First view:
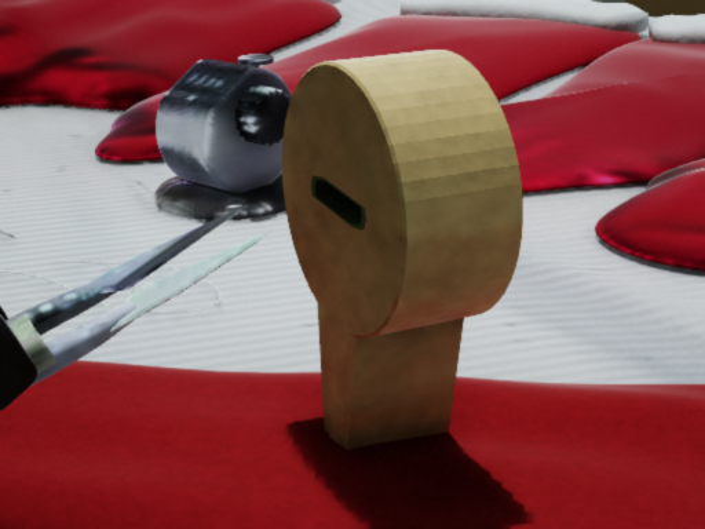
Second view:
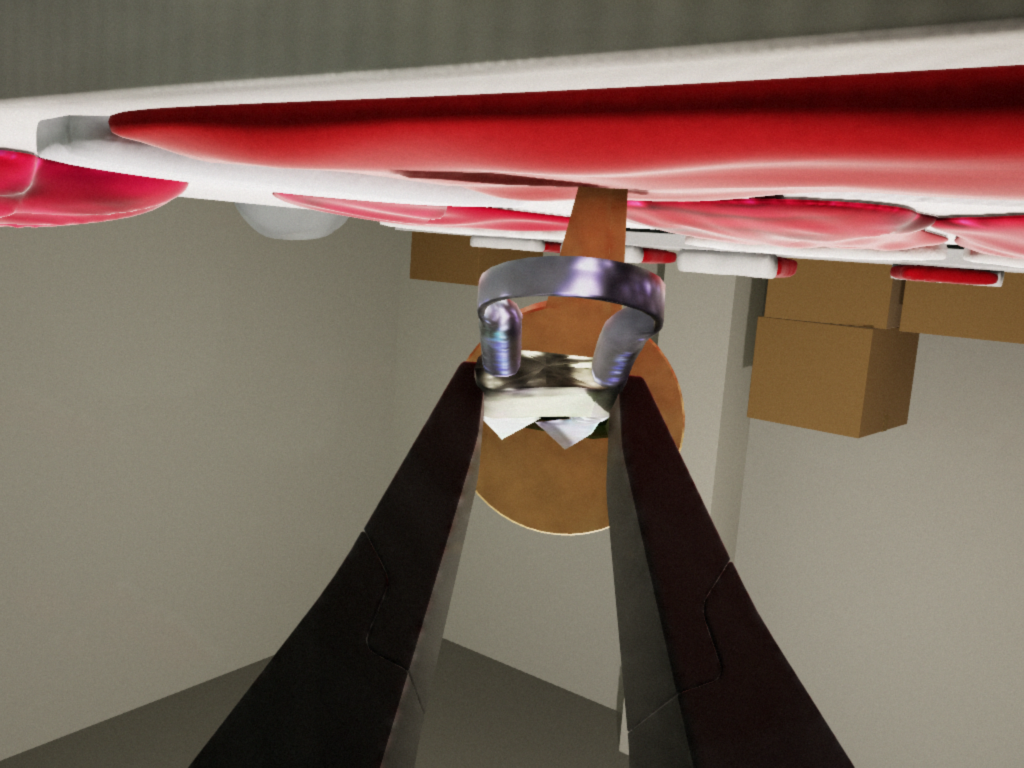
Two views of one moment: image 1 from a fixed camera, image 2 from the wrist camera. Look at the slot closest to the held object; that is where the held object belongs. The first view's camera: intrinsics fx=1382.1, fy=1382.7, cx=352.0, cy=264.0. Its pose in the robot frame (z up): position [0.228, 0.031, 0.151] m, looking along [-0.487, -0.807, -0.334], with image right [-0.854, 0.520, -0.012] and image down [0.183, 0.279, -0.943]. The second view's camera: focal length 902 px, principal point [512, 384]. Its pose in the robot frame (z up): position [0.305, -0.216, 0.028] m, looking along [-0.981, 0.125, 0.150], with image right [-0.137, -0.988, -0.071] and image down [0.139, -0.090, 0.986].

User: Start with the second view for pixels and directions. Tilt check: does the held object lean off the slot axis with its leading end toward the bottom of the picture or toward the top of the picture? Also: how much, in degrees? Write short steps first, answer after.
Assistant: Leading end at [533, 444]
50 mm back along its center line: [545, 395]
If it were straight, that would be at [523, 508]
The difference has a component of 108.8 px toward the top of the picture
At about 5.9 px/mm, that's 108.8 / 5.9 = 18.4 mm
Its tail end leans asin(18.4 / 50) = 22° that way, so its leading end points toward the bottom of the picture
=> 22 deg down
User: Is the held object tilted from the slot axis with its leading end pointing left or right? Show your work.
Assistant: Leading end at [533, 444]
50 mm back along its center line: [545, 395]
If it were straight, that would be at [523, 508]
The difference has a component of 20.7 px right
At about 6.03 px/mm, that's 20.7 / 6.03 = 3.4 mm
Its tail end leans asin(3.4 / 50) = 4° that way, so its leading end points left
=> left
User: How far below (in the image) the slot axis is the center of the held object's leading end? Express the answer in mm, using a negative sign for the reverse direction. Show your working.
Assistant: Leading end at [533, 444], slot at [566, 422]
Gap along the axis ≈ 19.8 mm
Pushed straight in, it lands at [536, 427]
Its miss has a component of 5.1 px toward the bottom of the picture
Scale that way ≈ 4.07 px/mm
Offset = 5.1 / 4.07 = 1.3 mm
=> 1.3
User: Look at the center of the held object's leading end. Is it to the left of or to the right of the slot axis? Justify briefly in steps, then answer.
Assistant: Leading end at [533, 444], slot at [566, 422]
Gap along the axis ≈ 19.8 mm
Pushed straight in, it lands at [536, 427]
Its miss has a component of 30.0 px left
Scale that way ≈ 4.14 px/mm
Offset = 30.0 / 4.14 = 7.2 mm
=> left
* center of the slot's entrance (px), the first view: [337, 201]
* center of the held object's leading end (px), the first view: [261, 216]
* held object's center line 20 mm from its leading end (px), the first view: [171, 267]
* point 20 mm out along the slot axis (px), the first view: [247, 215]
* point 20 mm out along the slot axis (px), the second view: [566, 439]
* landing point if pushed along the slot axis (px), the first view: [353, 202]
